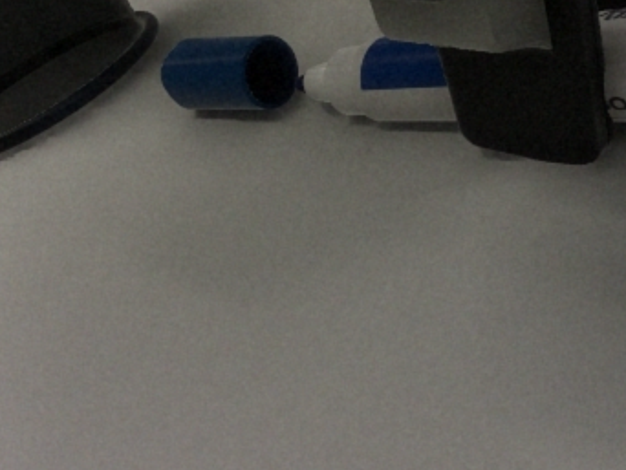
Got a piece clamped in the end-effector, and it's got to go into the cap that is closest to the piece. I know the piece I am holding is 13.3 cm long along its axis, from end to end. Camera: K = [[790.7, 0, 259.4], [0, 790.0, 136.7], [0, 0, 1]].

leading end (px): [297, 84]
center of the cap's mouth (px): [271, 72]
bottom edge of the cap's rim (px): [271, 104]
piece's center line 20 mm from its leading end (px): [364, 80]
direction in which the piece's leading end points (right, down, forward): [-0.60, -0.02, 0.80]
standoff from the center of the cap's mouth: 7.3 mm
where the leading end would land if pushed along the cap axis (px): [275, 84]
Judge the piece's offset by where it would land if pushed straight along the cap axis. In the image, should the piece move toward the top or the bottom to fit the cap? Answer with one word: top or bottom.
top
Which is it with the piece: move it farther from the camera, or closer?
Move it closer to the camera, 1.2 mm.
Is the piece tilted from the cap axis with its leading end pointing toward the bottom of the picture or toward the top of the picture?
down
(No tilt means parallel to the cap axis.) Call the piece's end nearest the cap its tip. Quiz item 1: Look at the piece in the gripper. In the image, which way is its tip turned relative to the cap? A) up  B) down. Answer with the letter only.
B
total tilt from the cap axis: 2°
